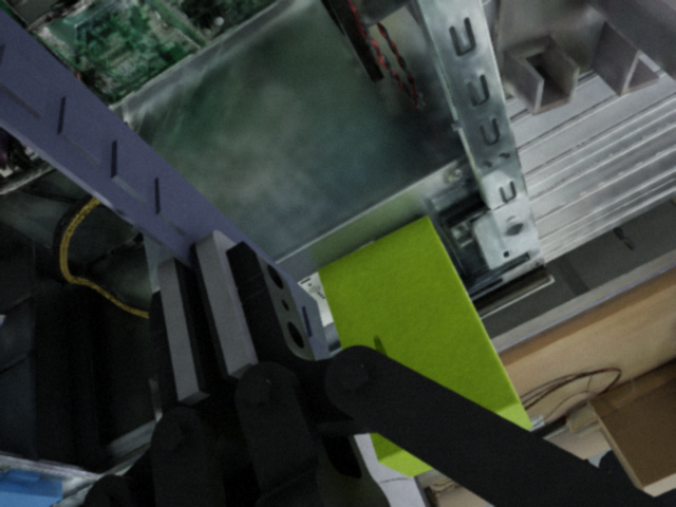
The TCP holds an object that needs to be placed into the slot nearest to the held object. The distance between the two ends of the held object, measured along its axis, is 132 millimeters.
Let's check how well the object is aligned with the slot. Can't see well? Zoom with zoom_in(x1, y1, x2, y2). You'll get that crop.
zoom_in(50, 110, 430, 490)
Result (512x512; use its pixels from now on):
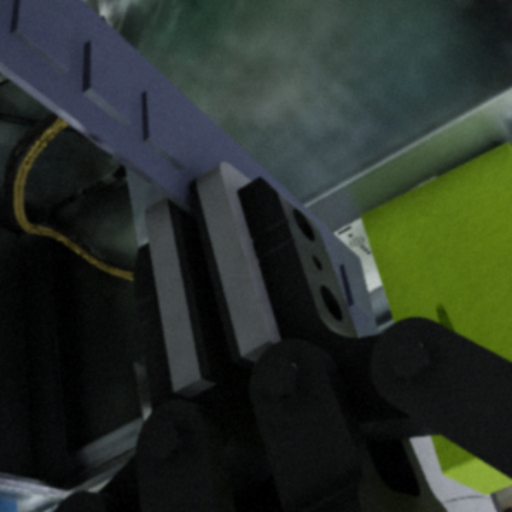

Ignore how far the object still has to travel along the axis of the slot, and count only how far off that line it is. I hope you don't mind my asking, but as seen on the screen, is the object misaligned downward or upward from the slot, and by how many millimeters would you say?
Upward, 8.4 mm

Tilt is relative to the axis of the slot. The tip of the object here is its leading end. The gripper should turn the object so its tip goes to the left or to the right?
So the tip goes to the left.

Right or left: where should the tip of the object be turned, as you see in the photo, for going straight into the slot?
left

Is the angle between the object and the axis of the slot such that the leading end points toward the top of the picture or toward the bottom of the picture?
down

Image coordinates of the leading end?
x=369, y=305

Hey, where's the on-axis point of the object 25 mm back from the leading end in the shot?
x=320, y=263

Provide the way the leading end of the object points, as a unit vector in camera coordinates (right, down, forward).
[0.43, 0.50, 0.75]

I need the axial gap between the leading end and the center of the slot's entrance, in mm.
20.6

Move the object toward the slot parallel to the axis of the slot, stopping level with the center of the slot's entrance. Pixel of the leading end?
x=399, y=330

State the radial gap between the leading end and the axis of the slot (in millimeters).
17.8
